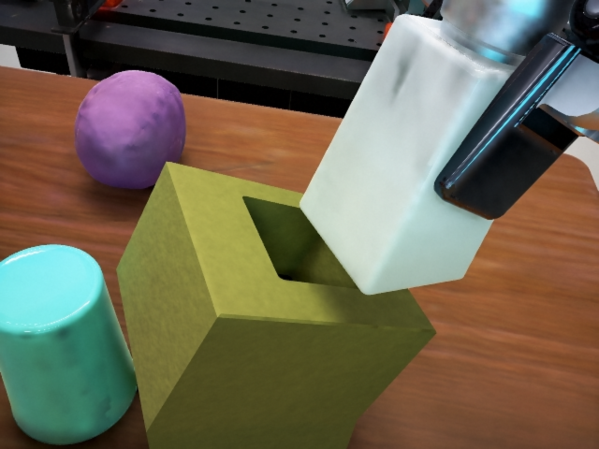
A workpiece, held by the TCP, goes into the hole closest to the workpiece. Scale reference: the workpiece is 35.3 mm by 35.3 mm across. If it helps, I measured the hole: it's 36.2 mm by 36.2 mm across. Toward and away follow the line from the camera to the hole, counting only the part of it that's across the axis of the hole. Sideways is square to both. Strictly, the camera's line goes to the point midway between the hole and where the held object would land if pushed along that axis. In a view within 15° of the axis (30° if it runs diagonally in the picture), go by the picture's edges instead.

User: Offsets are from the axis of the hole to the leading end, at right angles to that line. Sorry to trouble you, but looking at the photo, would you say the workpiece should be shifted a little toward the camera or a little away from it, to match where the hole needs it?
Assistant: away

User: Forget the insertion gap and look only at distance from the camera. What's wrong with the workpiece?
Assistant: Too close to the camera.

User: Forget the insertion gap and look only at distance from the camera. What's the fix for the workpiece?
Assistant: Move it away from the camera.

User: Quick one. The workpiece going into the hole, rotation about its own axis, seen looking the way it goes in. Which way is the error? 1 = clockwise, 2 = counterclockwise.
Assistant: 2

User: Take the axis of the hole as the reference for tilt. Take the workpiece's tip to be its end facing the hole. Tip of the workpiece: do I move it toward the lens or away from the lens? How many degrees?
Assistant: Toward the lens, 8°

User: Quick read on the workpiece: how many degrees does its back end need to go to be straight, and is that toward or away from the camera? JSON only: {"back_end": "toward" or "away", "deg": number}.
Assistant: {"back_end": "away", "deg": 8}

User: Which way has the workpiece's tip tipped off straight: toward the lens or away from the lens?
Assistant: Away from the lens, by 8°.

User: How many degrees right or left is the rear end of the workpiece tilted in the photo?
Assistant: 8° left.

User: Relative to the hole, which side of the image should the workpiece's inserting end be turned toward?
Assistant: Left

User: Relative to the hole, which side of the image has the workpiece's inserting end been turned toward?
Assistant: Right

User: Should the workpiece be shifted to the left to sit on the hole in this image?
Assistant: Yes

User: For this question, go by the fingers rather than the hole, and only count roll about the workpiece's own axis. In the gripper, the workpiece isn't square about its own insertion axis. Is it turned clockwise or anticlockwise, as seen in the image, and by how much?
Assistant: anticlockwise, 9°

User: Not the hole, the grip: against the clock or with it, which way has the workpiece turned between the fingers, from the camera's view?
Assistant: against
